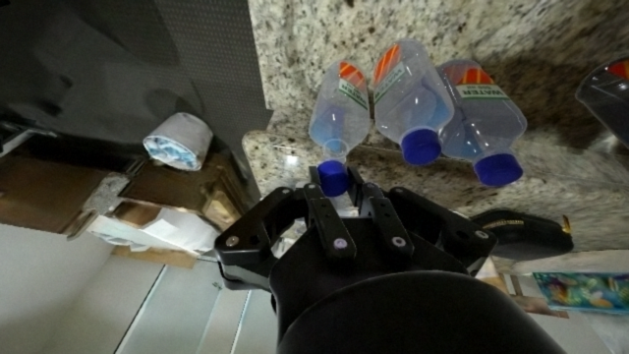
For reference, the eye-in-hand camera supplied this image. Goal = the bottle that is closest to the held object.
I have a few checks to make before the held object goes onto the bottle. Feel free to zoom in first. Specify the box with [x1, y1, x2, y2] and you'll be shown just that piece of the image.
[270, 110, 370, 210]
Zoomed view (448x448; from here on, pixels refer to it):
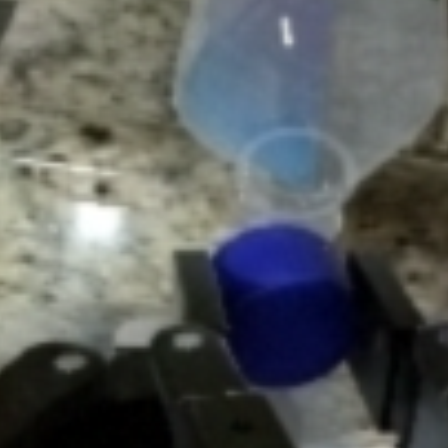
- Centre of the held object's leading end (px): (272, 284)
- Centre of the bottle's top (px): (288, 219)
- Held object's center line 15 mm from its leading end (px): (282, 329)
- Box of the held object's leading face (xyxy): [200, 224, 345, 338]
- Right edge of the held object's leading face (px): (345, 283)
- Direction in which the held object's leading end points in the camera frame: [-0.06, -0.62, 0.78]
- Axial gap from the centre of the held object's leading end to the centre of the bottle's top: 0.0264 m
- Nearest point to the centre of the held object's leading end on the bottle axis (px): (279, 309)
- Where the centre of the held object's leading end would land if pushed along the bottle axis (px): (283, 193)
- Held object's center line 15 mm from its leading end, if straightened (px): (266, 343)

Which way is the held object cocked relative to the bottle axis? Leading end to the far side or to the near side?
Far side

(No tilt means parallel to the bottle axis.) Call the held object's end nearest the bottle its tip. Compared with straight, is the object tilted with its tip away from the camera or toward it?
It's tilted with its tip away from the camera.

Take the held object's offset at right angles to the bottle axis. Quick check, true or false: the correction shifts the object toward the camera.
False

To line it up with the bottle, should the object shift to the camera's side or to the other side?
the other side

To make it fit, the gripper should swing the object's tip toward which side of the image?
Right

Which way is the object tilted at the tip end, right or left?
Left
